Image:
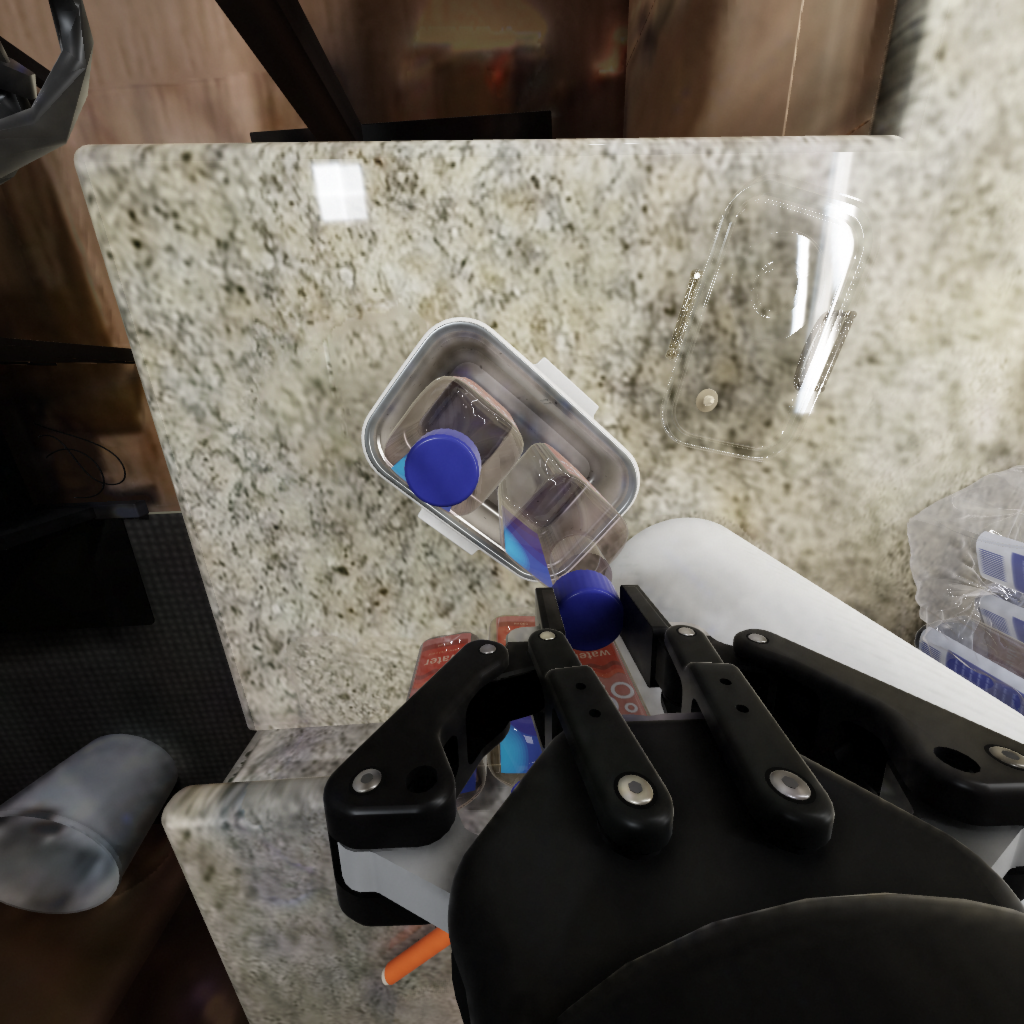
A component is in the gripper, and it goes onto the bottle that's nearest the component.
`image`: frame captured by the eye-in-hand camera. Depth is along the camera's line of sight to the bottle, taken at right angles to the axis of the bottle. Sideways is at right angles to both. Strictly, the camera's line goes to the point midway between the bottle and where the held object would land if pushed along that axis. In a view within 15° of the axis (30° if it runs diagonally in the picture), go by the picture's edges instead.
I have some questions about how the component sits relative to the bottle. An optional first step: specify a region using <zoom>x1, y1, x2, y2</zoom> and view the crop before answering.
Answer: <zoom>520, 520, 660, 660</zoom>
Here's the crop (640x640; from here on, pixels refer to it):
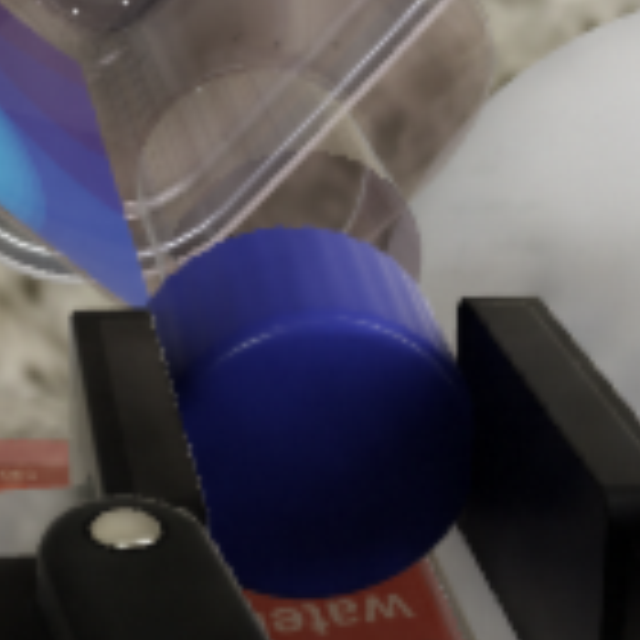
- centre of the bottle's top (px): (293, 269)
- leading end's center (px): (283, 369)
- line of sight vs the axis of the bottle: 30.5°
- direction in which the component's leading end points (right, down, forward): [-0.02, -0.31, 0.95]
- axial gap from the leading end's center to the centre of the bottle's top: 5 mm
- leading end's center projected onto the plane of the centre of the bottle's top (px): (273, 344)
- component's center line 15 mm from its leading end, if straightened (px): (318, 456)
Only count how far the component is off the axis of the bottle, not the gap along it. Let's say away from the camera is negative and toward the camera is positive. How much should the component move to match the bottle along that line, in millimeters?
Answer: +7 mm
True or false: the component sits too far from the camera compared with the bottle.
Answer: True
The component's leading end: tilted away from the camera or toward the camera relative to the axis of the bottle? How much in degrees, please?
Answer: away, 1.1°
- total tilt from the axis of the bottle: 1.9°
